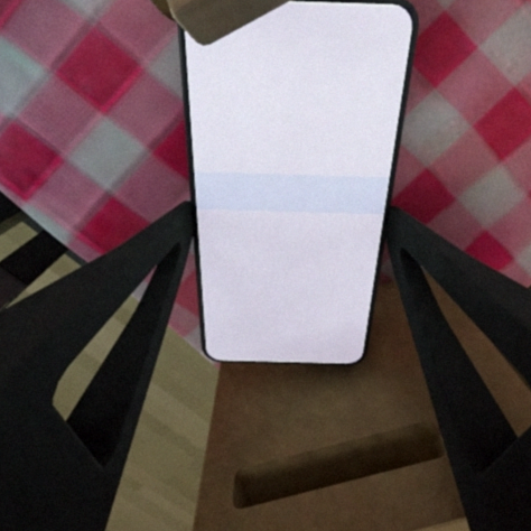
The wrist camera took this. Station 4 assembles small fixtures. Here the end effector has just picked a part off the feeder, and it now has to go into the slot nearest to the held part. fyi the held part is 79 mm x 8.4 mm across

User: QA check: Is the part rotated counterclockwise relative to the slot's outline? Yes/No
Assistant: No

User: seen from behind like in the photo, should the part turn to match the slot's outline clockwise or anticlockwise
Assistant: anticlockwise

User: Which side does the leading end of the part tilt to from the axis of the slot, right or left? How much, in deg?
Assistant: Left, 14°

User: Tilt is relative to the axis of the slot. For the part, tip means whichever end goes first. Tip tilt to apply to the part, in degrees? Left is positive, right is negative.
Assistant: -14°

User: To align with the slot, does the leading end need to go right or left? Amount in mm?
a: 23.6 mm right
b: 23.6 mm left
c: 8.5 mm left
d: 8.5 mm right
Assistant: d

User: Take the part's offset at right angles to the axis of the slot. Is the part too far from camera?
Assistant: Yes

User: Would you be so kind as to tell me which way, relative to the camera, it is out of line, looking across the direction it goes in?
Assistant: Away from the camera

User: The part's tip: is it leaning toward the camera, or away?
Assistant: away

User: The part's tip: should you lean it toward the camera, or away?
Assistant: toward

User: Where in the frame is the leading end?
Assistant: (284, 356)

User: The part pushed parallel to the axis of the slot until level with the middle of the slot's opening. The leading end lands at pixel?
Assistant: (289, 372)

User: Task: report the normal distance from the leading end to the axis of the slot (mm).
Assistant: 36.2 mm
